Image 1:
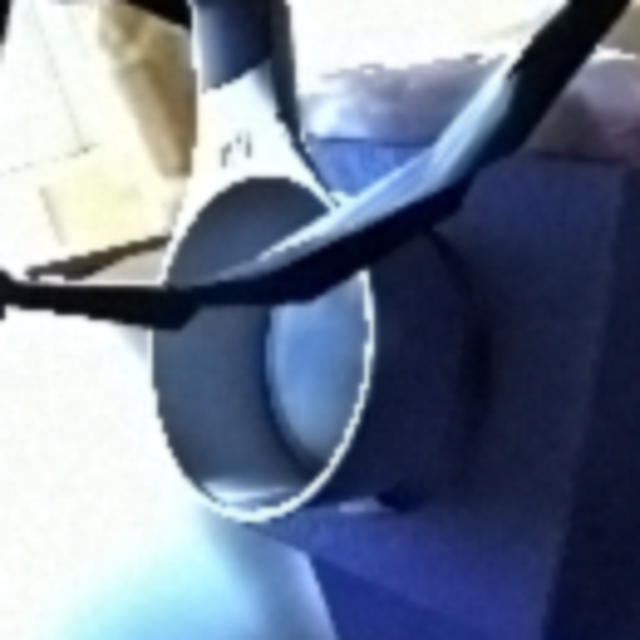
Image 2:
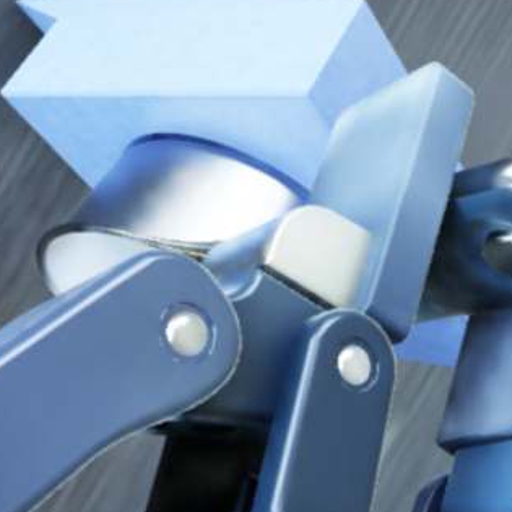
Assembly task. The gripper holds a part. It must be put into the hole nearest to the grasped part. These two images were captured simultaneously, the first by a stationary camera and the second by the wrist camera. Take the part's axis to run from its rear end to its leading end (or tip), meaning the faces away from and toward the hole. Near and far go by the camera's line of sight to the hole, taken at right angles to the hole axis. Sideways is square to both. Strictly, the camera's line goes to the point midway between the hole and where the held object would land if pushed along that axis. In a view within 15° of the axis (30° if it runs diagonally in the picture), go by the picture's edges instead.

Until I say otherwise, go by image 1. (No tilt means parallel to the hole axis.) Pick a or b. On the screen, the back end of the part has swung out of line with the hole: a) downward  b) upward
b
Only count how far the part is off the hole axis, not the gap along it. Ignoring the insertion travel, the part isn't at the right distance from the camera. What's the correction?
Bring it closer to the camera.
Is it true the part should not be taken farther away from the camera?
Yes
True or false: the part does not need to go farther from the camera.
True
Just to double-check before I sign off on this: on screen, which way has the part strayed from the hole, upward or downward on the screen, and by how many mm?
Upward, 2.2 mm
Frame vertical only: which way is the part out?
Toward the top
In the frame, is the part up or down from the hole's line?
It's up from the line in the frame.
